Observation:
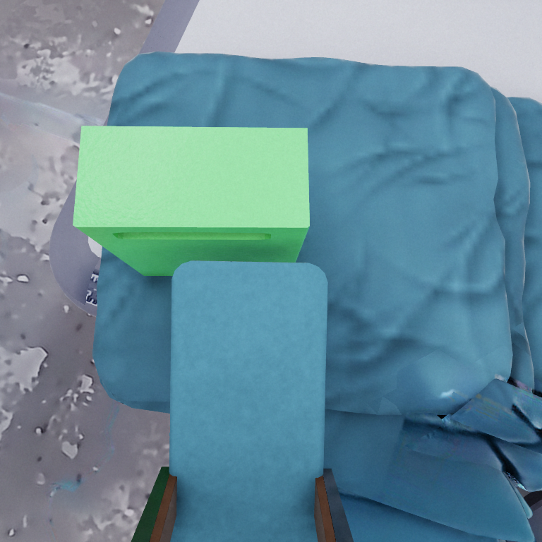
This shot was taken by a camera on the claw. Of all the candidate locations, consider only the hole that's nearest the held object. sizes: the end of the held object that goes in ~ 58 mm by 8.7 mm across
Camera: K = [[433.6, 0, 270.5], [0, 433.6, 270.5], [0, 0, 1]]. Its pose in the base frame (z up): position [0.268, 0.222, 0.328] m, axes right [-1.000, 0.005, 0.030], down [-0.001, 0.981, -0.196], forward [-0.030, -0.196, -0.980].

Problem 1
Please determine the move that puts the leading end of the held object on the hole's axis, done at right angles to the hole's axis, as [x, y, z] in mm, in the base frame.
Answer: [22.1, 0.0, -1.6]
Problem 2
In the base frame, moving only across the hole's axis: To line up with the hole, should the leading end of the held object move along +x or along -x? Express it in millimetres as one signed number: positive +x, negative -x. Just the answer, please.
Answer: 22.1
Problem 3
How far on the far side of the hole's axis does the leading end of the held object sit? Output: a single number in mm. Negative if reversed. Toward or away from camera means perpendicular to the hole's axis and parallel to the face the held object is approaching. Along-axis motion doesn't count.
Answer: -3.5
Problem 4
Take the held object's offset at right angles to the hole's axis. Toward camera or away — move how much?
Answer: 3.5 mm away from the camera.
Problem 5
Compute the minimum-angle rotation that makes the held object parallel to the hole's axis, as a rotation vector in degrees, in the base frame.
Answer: [13, 0, 1]
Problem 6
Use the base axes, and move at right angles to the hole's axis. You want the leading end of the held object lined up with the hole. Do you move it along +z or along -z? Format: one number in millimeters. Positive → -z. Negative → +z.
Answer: 1.6
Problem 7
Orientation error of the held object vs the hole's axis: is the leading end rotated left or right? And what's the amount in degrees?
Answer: 0.1° left
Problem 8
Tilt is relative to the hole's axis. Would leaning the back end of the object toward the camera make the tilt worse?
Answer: No
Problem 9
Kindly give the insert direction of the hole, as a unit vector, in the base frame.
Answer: [0.00, -1.00, 0.00]
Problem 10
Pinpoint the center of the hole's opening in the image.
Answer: (193, 236)
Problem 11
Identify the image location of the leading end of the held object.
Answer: (250, 261)
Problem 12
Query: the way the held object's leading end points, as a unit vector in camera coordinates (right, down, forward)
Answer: [0.02, -1.00, -0.04]
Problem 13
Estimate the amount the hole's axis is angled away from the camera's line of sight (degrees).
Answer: 74.3
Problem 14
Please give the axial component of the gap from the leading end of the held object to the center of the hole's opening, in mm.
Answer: 10.4
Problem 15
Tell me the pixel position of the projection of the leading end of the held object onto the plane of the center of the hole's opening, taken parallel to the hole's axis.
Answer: (250, 235)
